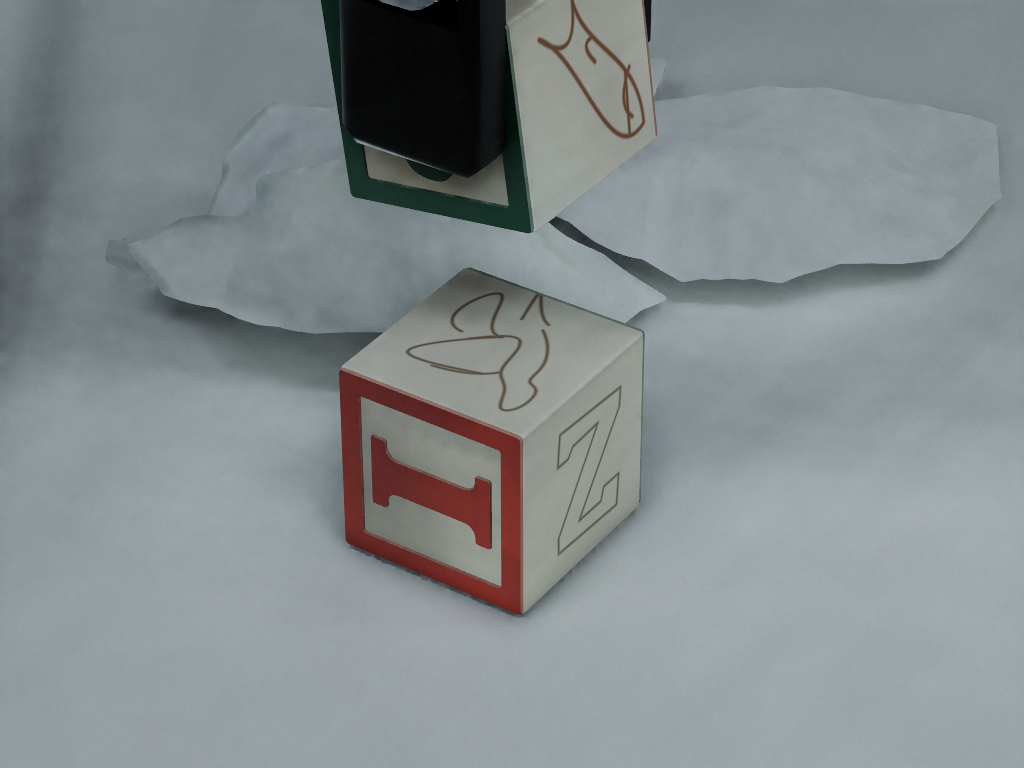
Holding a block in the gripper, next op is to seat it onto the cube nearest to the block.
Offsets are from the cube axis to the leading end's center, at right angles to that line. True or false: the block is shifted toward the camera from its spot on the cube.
False
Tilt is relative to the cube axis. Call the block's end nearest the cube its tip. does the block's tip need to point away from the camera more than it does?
yes
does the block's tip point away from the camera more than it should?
no
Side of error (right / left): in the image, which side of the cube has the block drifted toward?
Right
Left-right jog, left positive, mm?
1.8 mm
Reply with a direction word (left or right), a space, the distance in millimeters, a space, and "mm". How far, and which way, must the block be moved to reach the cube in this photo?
left 1.8 mm
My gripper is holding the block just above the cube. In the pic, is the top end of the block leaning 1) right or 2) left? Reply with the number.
2
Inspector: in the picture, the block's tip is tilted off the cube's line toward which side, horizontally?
Right
